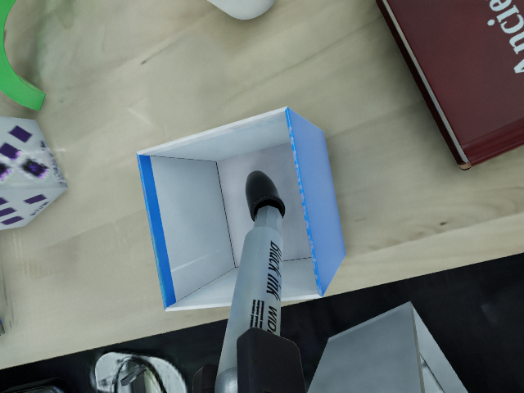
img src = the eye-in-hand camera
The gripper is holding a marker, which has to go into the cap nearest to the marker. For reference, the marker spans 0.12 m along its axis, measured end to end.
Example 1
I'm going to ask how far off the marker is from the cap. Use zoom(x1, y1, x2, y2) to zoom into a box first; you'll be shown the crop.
zoom(230, 190, 330, 290)
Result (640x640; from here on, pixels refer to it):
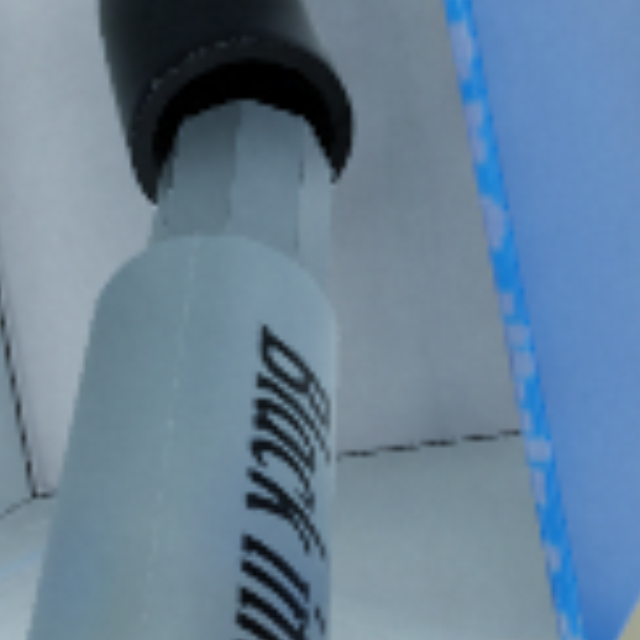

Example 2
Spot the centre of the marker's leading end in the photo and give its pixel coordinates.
[246, 172]

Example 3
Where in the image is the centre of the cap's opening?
[243, 141]

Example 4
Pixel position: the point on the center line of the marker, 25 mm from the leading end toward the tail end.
[230, 321]

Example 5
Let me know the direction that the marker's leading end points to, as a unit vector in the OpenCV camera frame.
[0.07, -0.46, 0.89]

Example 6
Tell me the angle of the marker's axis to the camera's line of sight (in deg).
31

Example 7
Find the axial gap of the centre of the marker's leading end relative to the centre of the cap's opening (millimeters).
3.1

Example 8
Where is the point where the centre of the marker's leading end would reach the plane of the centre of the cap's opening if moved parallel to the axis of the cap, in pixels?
[241, 156]

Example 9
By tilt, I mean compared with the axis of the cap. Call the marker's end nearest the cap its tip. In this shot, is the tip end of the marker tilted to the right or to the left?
It's tilted to the right.

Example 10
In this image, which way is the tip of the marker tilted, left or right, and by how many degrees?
Right, 13 degrees

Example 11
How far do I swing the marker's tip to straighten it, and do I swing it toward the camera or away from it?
4°, toward the camera

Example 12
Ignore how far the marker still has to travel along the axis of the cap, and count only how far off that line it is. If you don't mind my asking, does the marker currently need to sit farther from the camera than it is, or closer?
closer
